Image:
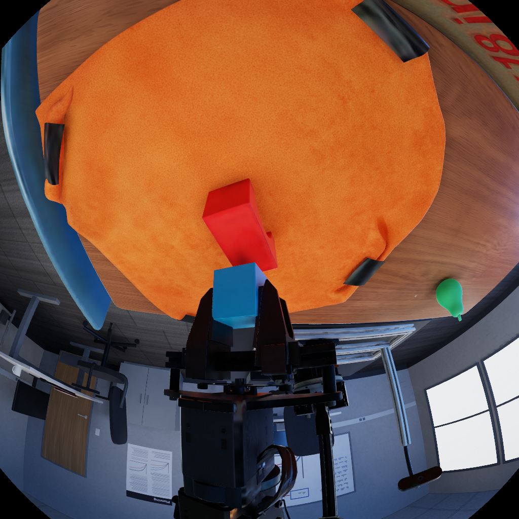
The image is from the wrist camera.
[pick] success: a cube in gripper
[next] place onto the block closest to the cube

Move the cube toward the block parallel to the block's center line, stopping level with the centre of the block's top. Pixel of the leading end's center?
(243,258)
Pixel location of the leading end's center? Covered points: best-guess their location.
(243,275)
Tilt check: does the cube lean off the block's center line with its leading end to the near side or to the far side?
Near side
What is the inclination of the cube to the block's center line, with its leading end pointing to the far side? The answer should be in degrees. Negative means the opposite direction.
-15
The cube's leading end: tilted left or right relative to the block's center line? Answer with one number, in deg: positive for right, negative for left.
-1
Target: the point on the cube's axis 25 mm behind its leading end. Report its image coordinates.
(243,315)
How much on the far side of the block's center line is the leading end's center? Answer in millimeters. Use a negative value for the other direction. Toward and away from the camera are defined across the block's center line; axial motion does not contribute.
11
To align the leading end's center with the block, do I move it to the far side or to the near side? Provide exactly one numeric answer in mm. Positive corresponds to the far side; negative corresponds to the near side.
-11
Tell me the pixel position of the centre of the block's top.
(243,245)
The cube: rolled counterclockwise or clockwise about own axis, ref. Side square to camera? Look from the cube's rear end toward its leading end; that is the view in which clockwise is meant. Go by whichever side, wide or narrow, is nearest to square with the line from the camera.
Counterclockwise
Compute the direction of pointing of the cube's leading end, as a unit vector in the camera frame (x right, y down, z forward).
[-0.03, -0.89, 0.46]
